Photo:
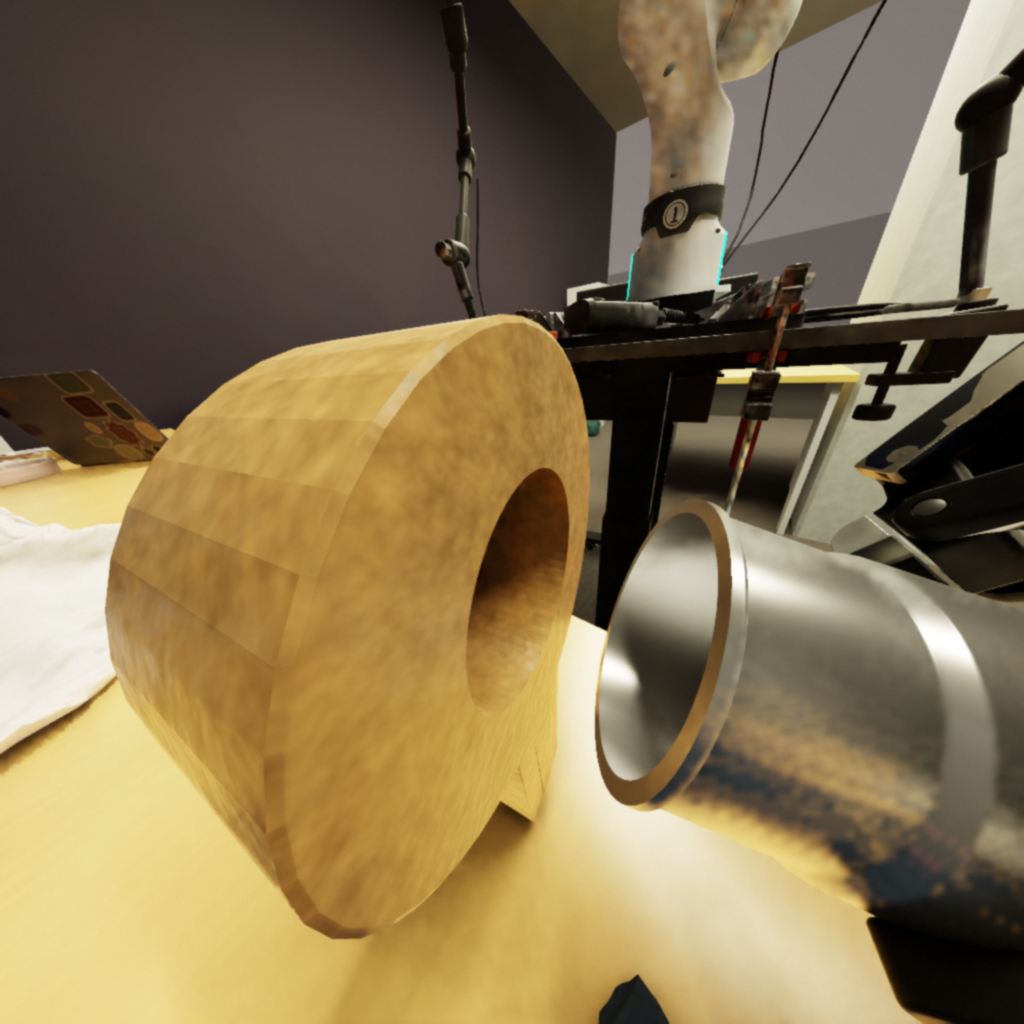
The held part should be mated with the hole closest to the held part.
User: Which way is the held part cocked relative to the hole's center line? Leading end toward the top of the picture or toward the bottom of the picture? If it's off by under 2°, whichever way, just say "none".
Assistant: up
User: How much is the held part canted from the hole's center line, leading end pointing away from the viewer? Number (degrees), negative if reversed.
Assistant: -17
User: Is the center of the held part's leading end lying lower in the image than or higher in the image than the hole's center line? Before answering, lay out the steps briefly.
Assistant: Leading end at [642, 627], hole at [534, 584]
Gap along the axis ≈ 25.8 mm
Pushed straight in, it lands at [530, 595]
Its miss has a component of 10.8 px toward the bottom of the picture
Scale that way ≈ 4.11 px/mm
Offset = 10.8 / 4.11 = 2.6 mm
So: lower
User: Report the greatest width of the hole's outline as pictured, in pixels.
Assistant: 253 px
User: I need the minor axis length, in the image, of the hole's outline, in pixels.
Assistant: 85 px
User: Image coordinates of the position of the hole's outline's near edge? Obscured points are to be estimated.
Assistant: [480, 566]
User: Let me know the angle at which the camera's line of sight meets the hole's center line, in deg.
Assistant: 71°
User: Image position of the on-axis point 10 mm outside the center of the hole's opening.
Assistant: [572, 595]
